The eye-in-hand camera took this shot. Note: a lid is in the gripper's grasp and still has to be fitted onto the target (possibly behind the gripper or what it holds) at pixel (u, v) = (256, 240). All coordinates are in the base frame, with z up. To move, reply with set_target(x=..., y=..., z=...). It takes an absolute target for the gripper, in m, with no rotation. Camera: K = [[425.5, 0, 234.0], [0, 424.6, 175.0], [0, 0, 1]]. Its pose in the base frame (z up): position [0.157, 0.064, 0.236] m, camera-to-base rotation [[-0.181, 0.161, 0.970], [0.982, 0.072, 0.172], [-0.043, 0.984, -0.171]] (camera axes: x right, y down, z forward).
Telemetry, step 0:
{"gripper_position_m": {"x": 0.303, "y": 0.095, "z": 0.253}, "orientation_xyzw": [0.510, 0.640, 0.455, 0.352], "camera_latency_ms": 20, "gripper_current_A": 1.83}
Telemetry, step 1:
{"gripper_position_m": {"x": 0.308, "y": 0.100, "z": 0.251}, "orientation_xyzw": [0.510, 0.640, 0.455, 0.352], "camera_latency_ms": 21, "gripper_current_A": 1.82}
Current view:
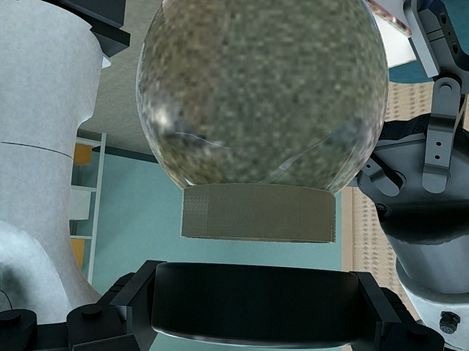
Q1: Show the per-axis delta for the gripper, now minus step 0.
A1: {"x": 0.005, "y": 0.005, "z": -0.002}
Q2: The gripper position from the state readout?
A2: {"x": 0.308, "y": 0.100, "z": 0.251}
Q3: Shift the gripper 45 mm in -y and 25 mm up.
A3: set_target(x=0.308, y=0.055, z=0.276)
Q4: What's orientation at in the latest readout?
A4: [0.510, 0.640, 0.455, 0.352]
